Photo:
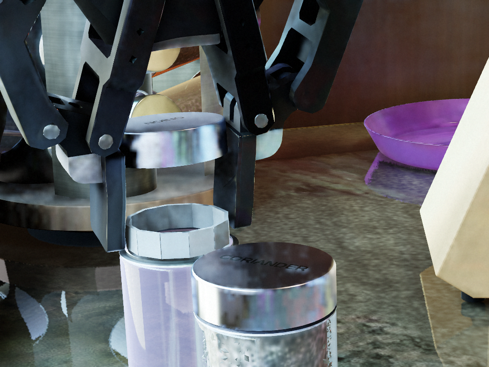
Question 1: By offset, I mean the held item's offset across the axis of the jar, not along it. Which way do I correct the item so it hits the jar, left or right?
right
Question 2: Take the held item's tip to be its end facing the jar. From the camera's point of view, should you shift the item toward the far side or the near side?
The near side
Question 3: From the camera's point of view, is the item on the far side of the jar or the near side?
The far side
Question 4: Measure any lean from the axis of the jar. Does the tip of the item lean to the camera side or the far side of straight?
It leans to the camera side, by 3°.
